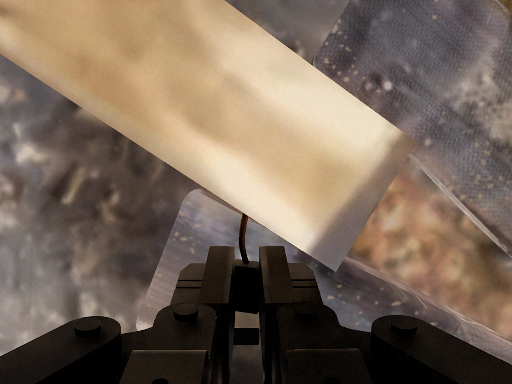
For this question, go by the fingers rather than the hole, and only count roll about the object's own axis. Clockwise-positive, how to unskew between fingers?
-18°
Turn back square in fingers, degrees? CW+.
-18°
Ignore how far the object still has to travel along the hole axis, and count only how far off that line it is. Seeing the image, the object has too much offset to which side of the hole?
The right
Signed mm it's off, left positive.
-2.1 mm
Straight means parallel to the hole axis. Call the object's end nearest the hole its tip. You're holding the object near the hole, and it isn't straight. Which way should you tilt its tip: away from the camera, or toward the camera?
away
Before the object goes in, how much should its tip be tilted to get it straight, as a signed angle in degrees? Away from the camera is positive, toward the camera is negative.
+5°
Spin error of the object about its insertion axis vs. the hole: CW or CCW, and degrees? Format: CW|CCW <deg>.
CW 17
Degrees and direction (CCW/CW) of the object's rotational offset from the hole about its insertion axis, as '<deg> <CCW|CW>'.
17 CW
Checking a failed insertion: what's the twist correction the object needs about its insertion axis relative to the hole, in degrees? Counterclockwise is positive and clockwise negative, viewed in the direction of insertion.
17°
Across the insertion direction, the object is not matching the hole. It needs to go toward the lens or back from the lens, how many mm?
Toward the lens, 3.4 mm.
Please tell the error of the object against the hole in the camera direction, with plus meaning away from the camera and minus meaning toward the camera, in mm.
+3.4 mm
